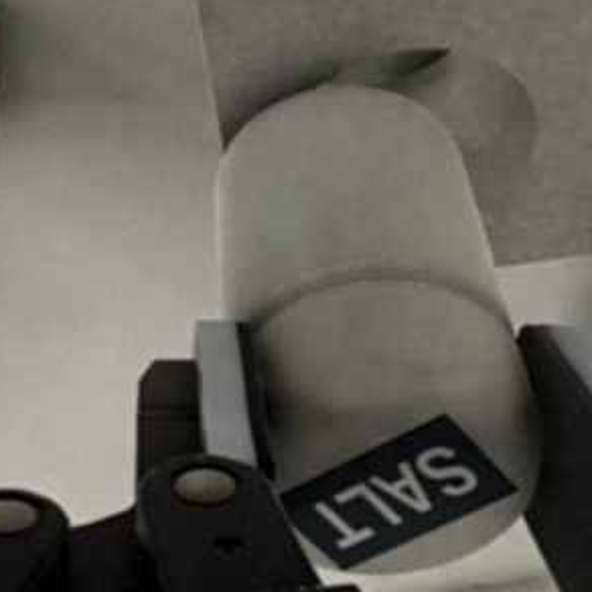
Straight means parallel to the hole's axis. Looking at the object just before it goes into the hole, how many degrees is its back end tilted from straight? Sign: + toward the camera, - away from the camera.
+8°
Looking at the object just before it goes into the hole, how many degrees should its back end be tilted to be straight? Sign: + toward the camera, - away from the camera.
-8°
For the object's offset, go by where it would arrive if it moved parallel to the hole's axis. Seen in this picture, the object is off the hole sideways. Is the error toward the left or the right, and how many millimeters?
Toward the left, 11.4 mm
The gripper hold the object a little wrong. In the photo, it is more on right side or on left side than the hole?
Left side
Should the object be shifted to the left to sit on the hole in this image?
No
